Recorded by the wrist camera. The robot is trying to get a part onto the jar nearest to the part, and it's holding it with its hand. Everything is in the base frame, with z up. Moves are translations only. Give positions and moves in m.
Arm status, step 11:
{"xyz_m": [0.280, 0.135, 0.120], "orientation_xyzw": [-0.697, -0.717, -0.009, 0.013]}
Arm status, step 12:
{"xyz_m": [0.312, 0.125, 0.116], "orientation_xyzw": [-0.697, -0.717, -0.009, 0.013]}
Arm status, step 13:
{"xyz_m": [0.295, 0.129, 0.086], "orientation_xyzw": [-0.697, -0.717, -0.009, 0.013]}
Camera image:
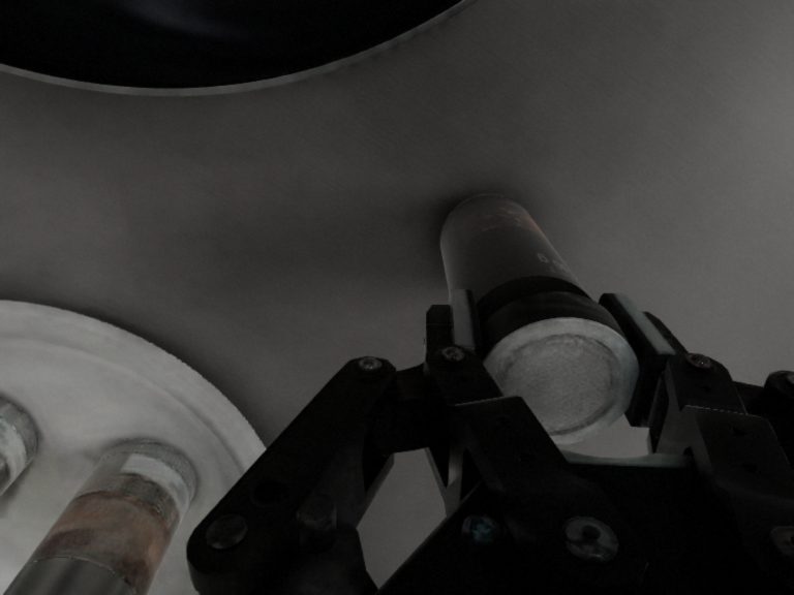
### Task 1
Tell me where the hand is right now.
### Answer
[0.295, 0.129, 0.086]

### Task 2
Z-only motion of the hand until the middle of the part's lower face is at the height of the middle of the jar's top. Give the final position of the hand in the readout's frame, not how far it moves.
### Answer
[0.295, 0.129, 0.077]
